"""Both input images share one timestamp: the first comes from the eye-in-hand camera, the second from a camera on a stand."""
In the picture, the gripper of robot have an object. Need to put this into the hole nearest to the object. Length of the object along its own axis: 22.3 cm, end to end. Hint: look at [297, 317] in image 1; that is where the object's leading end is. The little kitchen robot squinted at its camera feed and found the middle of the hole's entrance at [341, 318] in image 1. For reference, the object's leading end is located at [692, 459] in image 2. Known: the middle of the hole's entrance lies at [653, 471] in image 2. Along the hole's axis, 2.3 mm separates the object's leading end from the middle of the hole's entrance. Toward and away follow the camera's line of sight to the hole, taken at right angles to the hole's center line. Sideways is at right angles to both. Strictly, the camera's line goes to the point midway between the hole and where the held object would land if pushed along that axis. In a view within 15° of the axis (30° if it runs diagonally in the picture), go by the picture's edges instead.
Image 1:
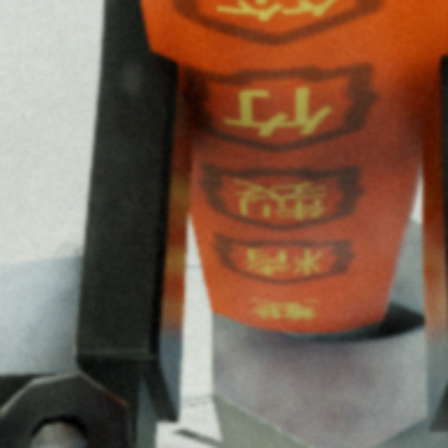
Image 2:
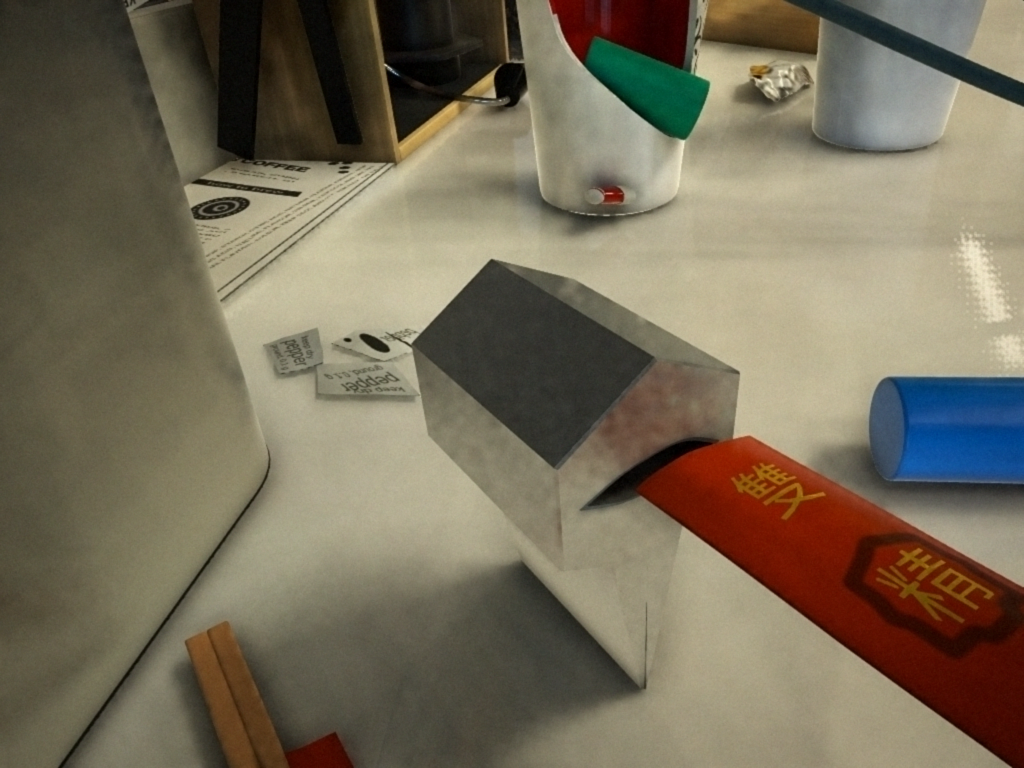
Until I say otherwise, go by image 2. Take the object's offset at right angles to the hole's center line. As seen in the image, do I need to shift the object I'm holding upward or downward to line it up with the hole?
downward

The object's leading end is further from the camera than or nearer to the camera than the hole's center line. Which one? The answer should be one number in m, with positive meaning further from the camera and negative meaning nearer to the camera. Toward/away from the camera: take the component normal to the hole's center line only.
0.0040

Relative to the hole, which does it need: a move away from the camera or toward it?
toward

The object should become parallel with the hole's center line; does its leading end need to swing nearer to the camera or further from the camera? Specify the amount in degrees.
3 deg nearer

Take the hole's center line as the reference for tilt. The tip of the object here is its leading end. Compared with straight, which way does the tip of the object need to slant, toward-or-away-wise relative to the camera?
Toward the camera

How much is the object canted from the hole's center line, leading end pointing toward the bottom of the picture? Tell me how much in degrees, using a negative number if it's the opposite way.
2

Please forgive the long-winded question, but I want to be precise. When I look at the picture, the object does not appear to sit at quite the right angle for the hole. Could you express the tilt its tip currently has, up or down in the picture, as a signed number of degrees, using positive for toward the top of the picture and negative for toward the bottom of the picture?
-2°
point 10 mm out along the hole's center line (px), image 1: [343, 298]
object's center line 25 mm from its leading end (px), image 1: [298, 276]
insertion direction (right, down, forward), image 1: [0.04, 0.36, 0.93]
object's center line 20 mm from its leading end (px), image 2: [784, 518]
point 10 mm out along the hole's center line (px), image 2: [694, 503]
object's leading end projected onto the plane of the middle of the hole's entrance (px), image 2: [682, 453]
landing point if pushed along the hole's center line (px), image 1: [297, 321]

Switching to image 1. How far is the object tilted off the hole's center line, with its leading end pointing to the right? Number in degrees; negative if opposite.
-1
